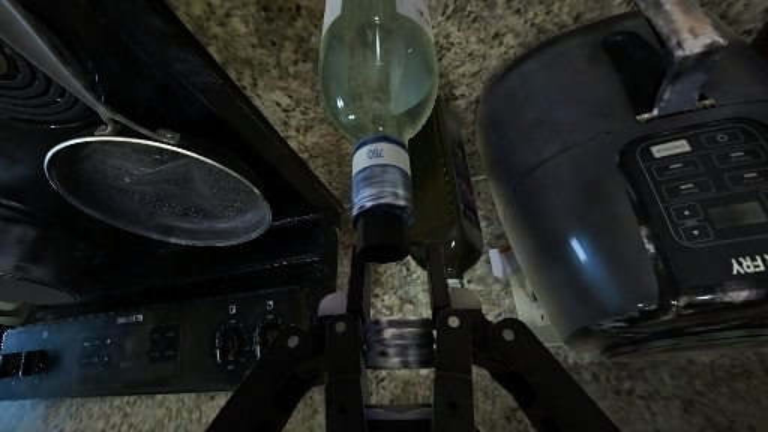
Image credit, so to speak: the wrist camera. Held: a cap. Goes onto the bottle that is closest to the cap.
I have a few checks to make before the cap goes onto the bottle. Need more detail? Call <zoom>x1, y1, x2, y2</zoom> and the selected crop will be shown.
<zoom>290, 220, 500, 430</zoom>
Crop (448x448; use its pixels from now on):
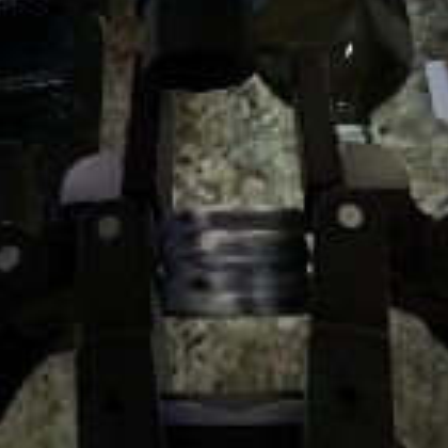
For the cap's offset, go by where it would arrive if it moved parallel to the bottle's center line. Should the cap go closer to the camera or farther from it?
Closer
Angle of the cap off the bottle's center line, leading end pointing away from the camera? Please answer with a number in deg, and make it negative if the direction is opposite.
-4
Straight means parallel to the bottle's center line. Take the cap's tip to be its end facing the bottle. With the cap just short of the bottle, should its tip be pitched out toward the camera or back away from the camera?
Back away from the camera
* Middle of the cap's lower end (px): (232, 215)
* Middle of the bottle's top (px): (200, 70)
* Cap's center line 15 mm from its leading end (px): (235, 297)
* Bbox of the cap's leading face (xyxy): [159, 203, 306, 226]
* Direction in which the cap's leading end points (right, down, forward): [-0.02, -0.89, 0.45]
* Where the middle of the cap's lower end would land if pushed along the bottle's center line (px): (226, 88)
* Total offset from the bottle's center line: 12 mm
